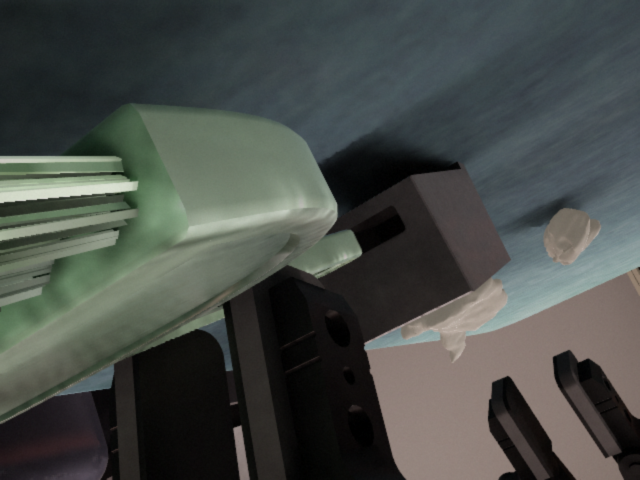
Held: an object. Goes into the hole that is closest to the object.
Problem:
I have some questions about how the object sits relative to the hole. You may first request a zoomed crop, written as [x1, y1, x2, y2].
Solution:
[140, 80, 480, 420]
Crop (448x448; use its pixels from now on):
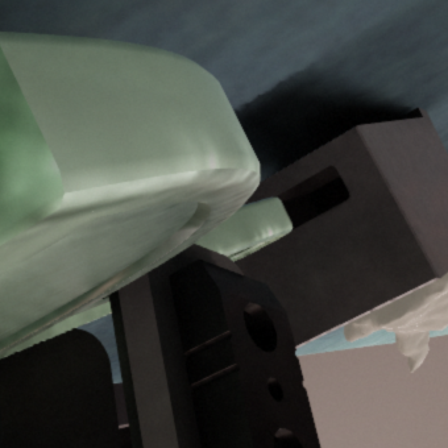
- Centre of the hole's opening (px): (299, 204)
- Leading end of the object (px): (260, 228)
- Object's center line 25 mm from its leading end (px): (194, 251)
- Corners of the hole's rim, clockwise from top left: (249, 211), (333, 163), (351, 197), (266, 244)
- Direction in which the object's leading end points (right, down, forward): [0.46, -0.14, 0.88]
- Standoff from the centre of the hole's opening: 26.5 mm
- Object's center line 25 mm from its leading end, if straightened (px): (202, 248)
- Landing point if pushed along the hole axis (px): (307, 211)
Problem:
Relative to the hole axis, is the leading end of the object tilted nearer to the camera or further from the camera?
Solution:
Nearer
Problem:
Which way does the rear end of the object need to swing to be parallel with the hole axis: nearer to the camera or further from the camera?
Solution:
Nearer
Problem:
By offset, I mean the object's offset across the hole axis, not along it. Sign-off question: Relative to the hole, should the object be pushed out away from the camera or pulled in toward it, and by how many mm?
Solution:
Out away from the camera, 1.3 mm
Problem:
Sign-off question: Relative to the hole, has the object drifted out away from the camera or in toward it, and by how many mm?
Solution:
In toward the camera, 1.3 mm
